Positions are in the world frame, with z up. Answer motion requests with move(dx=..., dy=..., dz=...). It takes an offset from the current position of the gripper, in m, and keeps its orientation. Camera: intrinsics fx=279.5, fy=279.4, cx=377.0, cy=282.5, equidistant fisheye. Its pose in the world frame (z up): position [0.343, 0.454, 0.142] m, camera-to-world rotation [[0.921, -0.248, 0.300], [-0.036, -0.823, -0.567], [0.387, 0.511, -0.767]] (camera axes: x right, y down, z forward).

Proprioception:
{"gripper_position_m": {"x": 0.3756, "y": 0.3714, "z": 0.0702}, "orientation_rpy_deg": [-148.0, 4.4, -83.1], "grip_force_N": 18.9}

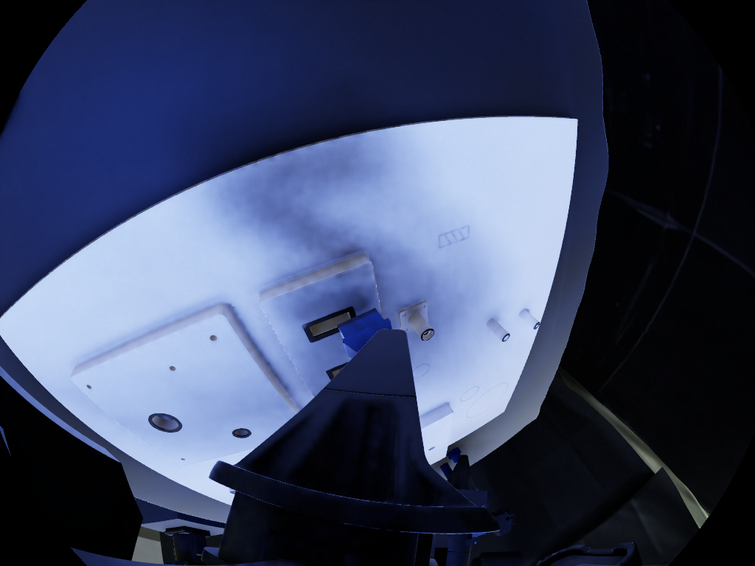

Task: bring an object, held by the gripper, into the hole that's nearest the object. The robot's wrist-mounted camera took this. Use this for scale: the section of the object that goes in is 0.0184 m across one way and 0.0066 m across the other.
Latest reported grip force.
18.9 N
